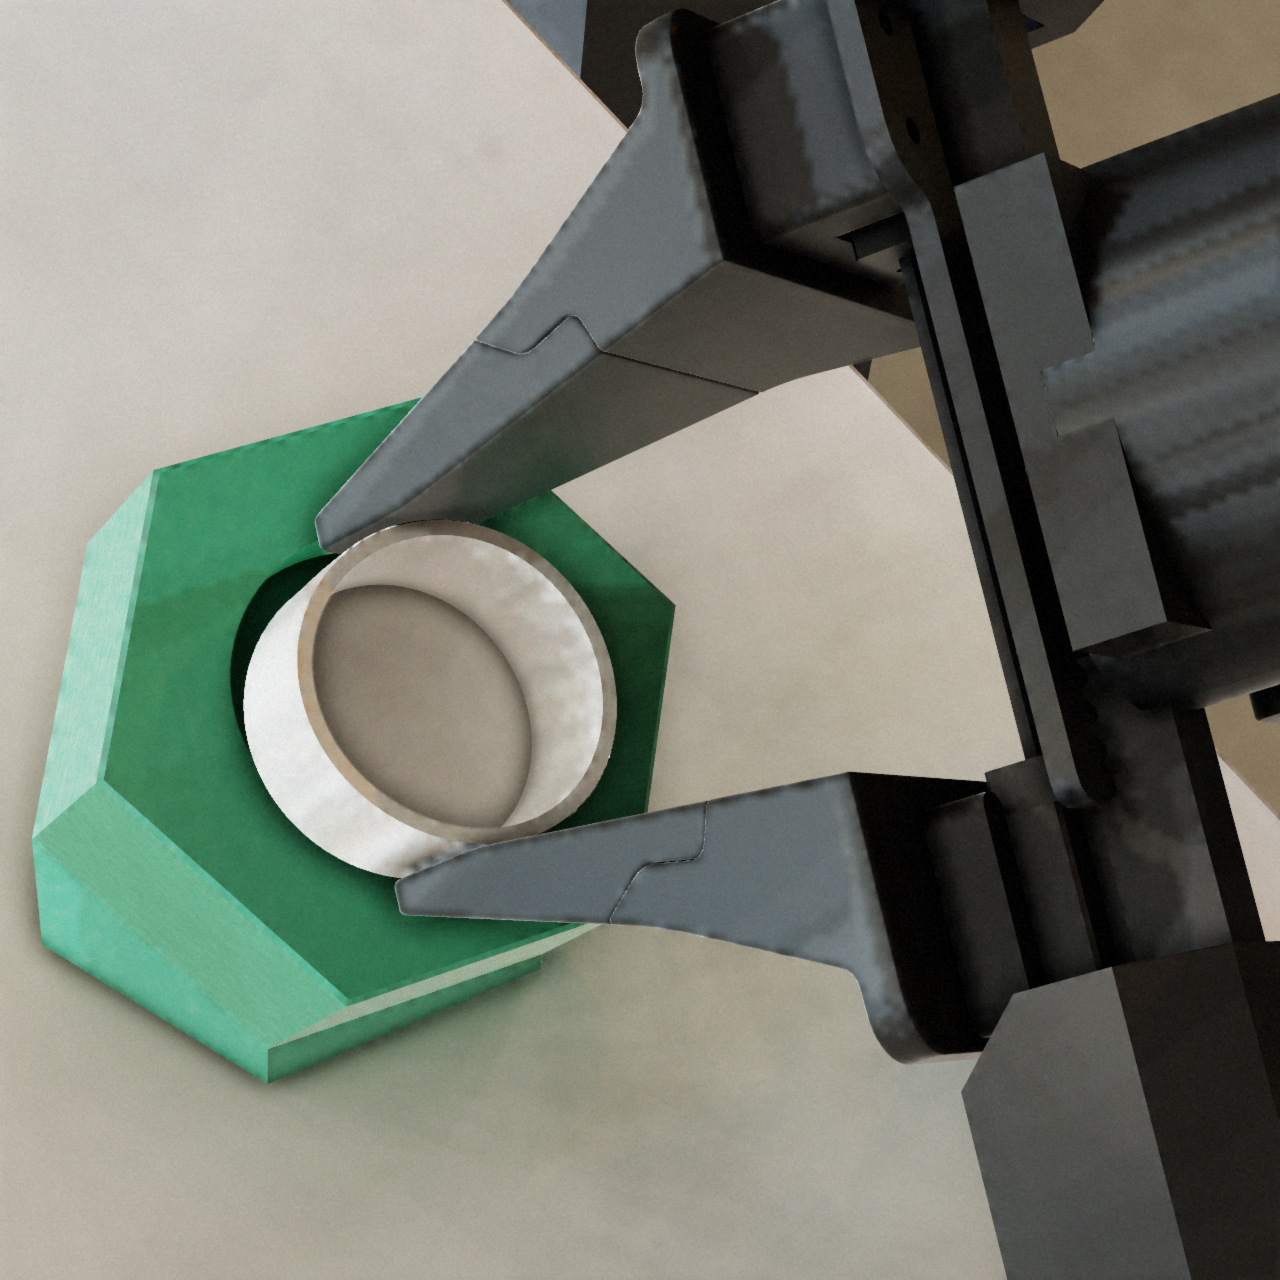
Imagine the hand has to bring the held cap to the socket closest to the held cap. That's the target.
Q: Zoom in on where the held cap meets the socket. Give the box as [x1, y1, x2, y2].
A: [60, 500, 770, 1210]
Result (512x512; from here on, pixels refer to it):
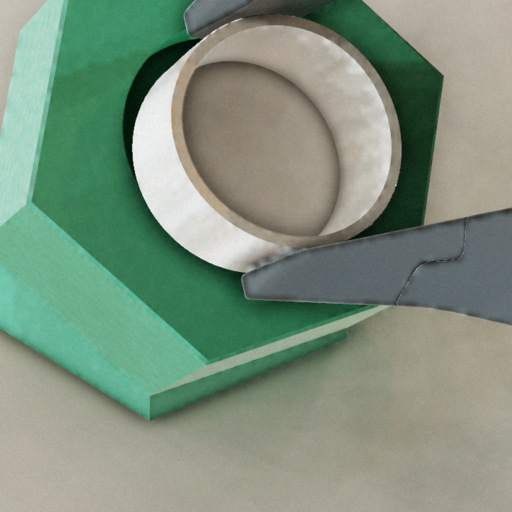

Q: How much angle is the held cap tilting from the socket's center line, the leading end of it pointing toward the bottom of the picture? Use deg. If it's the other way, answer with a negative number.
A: 3

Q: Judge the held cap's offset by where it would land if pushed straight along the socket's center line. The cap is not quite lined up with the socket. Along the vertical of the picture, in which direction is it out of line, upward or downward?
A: Downward

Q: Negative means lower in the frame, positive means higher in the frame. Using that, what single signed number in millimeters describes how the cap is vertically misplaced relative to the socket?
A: -6 mm

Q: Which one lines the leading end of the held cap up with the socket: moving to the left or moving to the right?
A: Right

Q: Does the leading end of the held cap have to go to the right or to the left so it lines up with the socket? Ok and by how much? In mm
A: Right, 2 mm

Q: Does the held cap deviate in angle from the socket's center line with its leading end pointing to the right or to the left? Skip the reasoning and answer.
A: Left

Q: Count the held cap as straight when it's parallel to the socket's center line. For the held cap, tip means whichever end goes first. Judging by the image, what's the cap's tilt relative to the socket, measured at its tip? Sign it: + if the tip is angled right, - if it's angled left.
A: -6°
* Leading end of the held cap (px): (238, 165)
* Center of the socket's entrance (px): (243, 136)
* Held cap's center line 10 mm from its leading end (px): (264, 147)
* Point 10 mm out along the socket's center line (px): (263, 121)
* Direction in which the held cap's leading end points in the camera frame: [-0.46, 0.29, 0.84]
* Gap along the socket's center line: 5 mm
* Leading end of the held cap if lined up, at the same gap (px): (253, 129)
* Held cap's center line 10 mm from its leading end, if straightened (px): (258, 150)
